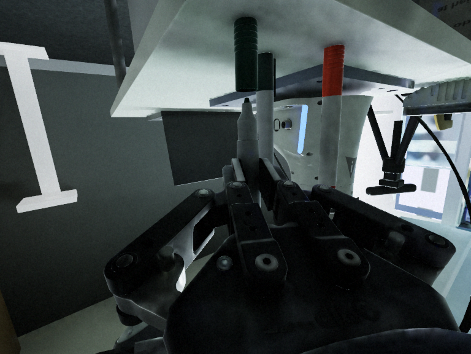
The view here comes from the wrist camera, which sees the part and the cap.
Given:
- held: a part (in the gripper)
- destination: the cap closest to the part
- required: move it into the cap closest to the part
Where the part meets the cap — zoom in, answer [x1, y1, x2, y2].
[210, 50, 310, 150]
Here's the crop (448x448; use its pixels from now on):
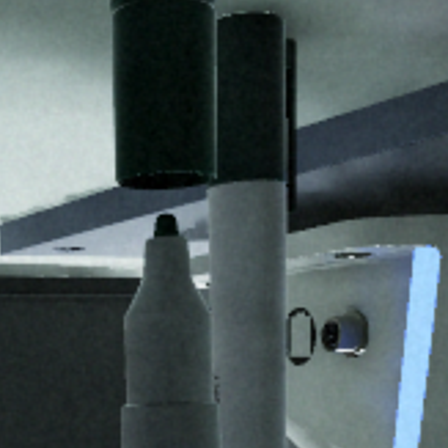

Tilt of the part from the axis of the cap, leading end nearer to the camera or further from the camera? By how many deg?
Further, 4 deg

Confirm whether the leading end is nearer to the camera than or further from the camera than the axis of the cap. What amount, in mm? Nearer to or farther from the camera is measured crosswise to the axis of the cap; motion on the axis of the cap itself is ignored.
Unclear from this view: somewhere between 8.0 mm nearer and 3.0 mm further. I'd look again from closer, or from another side.

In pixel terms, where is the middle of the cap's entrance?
(166, 180)

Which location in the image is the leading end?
(165, 213)

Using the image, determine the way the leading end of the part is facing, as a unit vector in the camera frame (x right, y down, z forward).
[-0.04, -0.99, -0.15]

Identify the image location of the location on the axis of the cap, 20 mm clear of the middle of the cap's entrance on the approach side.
(171, 311)

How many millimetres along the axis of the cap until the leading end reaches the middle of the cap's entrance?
4.9 mm

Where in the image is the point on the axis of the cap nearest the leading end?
(167, 212)

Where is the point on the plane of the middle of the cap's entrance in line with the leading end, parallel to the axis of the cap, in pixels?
(164, 180)

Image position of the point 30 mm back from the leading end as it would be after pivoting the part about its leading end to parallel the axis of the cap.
(172, 403)

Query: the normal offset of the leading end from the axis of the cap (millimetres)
0.6 mm
